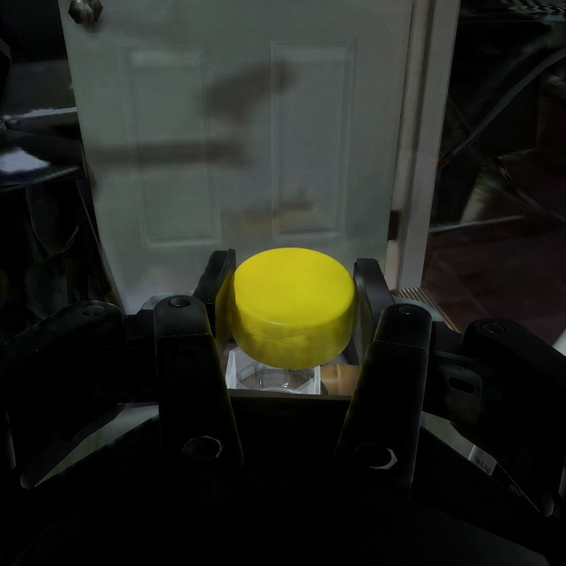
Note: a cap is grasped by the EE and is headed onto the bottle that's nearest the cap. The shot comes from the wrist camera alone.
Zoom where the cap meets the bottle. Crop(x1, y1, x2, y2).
crop(190, 240, 390, 440)
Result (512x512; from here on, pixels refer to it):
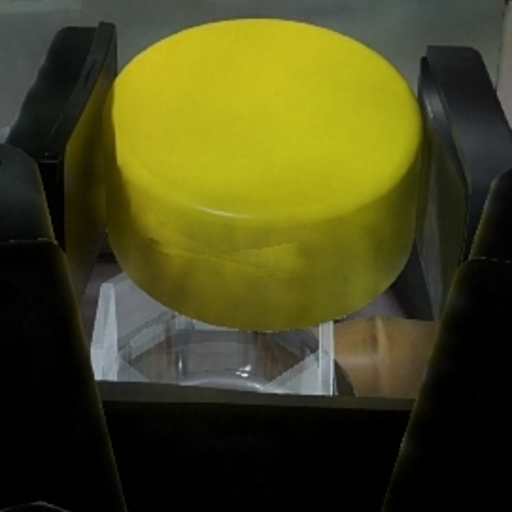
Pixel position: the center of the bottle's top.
(213, 316)
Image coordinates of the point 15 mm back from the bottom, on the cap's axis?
(262, 116)
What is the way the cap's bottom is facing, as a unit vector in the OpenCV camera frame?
[-0.01, 0.78, 0.63]
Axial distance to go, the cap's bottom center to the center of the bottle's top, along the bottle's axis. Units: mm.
11.3 mm
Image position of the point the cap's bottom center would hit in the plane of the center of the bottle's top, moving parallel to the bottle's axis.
(259, 298)
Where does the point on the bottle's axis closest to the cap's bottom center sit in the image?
(213, 237)
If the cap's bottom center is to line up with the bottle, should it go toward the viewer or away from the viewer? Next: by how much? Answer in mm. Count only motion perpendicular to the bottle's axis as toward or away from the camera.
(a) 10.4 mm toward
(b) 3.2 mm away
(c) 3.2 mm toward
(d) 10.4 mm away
c
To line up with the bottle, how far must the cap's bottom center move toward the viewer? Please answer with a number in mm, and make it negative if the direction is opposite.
3.2
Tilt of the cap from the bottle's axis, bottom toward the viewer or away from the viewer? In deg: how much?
away, 6°
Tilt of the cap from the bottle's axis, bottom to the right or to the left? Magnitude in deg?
left, 1°
